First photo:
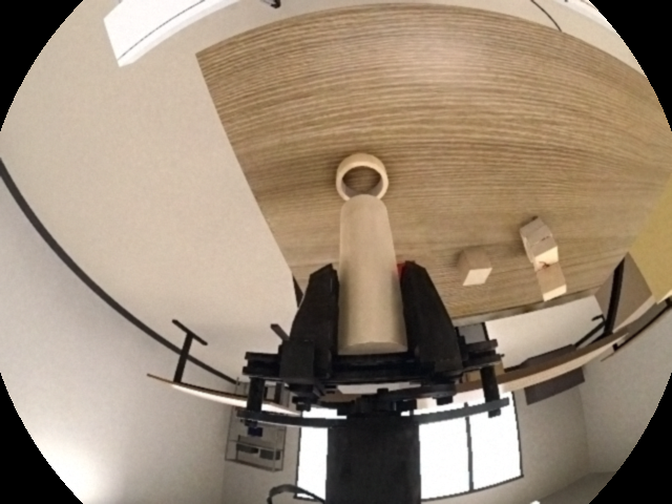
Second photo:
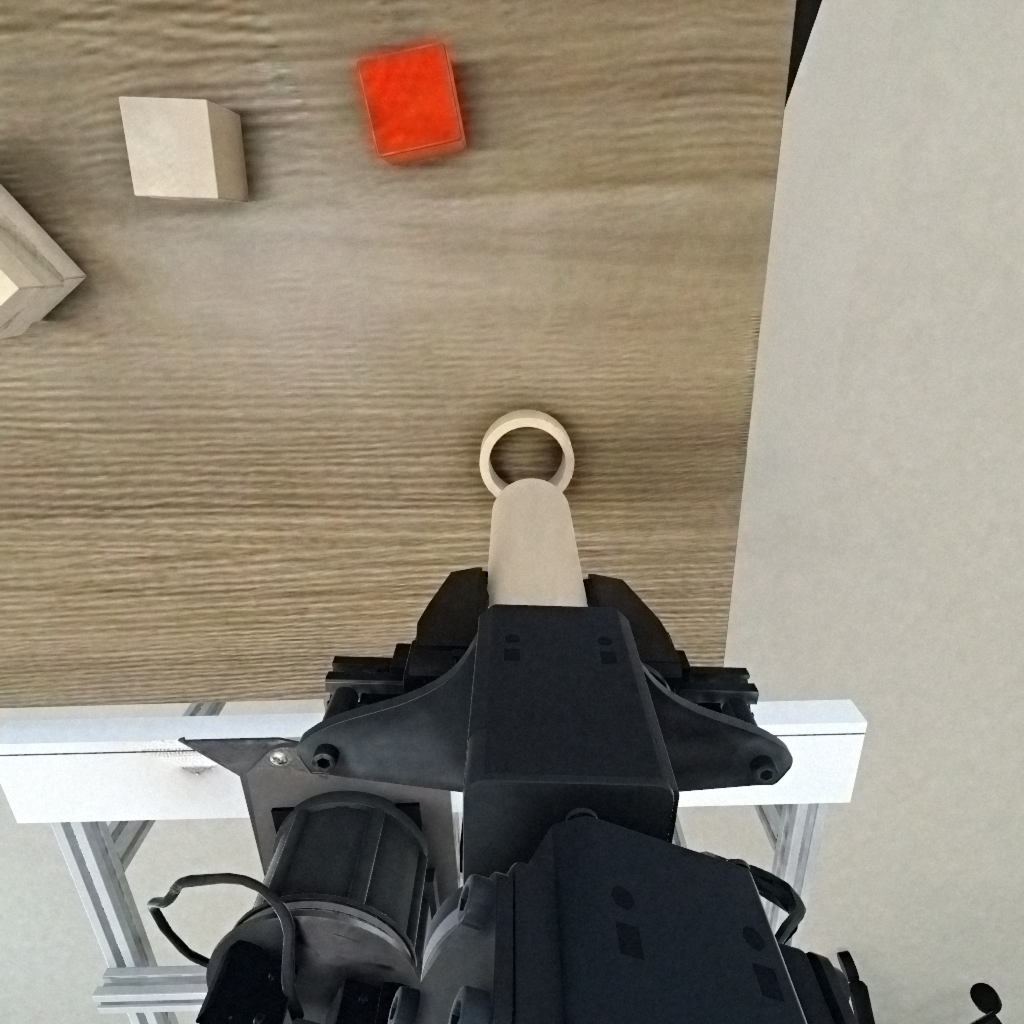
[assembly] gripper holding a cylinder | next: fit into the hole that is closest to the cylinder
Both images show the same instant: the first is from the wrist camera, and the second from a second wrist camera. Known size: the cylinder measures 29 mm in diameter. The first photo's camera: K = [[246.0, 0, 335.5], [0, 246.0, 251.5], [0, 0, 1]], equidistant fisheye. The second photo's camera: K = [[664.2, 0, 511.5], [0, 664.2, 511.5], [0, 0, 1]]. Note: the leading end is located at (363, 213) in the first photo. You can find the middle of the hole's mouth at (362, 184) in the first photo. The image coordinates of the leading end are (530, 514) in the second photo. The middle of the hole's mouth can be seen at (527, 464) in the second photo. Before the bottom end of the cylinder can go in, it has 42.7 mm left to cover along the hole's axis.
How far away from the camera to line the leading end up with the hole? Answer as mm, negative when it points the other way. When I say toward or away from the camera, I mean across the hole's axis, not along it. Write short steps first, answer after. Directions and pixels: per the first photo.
The first photo: leading end at (363, 213), hole at (362, 184)
The second photo: leading end at (530, 514), hole at (527, 464)
Let g be the gap along the axis, d the offset away from the first photo's camera, and s the offset to the right in the first photo
s ≈ -0.4 mm
In the first photo it looks 18.2 mm out along the axis: 0.53 g + 0.85 d = 18.2
In the second photo it looks 18.8 mm out along the axis: 0.32 g - 0.94 d - 0.11 s = 18.8
Solving: g = 42.9 mm, d = -5.3 mm
Final answer: +5.3
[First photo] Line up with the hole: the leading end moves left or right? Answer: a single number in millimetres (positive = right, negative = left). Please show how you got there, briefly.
Leading end at (363, 213), hole at (362, 184)
Gap along the axis ≈ 42.7 mm
Pushed straight in, it lands at (361, 178)
Its miss has a component of 0.5 px left
Scale that way ≈ 1.29 px/mm
Offset = 0.5 / 1.29 = 0.4 mm
Final answer: +0.4
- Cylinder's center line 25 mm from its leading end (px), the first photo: (366, 240)
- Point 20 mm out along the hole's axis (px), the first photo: (363, 199)
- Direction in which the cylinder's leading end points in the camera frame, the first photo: [0.03, -0.73, 0.68]
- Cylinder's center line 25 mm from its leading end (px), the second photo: (532, 544)
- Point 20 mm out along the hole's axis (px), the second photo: (528, 480)
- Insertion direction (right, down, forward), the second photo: [-0.01, -0.39, 0.92]
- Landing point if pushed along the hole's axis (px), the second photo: (527, 476)
